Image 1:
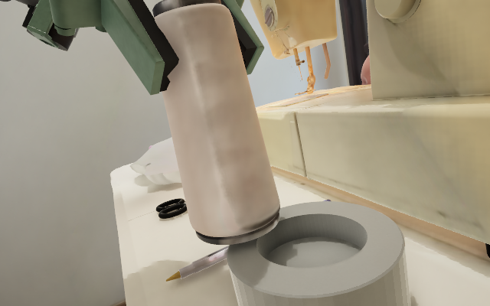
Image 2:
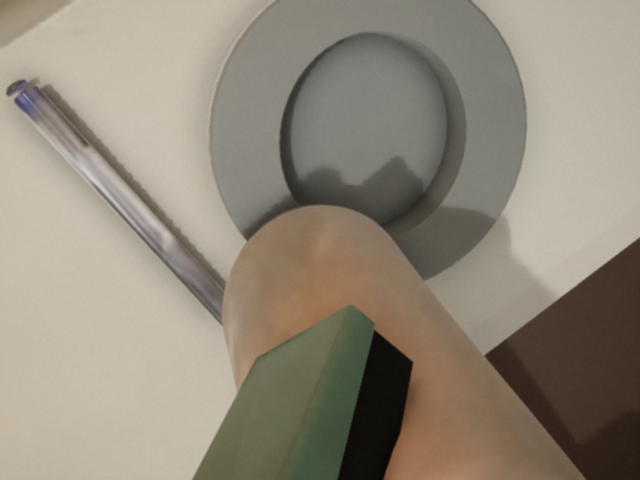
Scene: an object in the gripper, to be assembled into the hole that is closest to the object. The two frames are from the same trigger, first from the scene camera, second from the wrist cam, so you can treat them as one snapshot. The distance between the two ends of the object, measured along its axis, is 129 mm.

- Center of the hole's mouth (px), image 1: (309, 236)
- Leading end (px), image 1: (237, 223)
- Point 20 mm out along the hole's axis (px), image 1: (303, 202)
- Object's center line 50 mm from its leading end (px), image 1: (219, 146)
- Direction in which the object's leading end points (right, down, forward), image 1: [0.20, 0.95, 0.22]
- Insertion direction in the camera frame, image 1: [0.21, 0.95, 0.22]
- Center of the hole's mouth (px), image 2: (374, 140)
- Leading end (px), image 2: (312, 295)
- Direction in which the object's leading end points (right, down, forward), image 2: [-0.18, -0.26, 0.95]
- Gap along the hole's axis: 2.8 mm
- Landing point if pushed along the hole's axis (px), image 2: (311, 292)
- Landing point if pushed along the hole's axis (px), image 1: (238, 227)
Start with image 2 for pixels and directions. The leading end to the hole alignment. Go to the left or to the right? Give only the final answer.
Right
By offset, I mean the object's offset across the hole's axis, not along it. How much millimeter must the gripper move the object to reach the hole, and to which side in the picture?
17.9 mm to the right
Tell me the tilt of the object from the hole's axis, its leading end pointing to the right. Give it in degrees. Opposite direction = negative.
0
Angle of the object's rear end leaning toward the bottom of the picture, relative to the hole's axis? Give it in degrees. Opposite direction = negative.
0
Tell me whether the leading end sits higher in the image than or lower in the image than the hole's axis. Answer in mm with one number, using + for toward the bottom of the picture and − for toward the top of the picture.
43.1
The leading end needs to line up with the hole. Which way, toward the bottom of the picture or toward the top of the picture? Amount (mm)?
Up, 43.1 mm
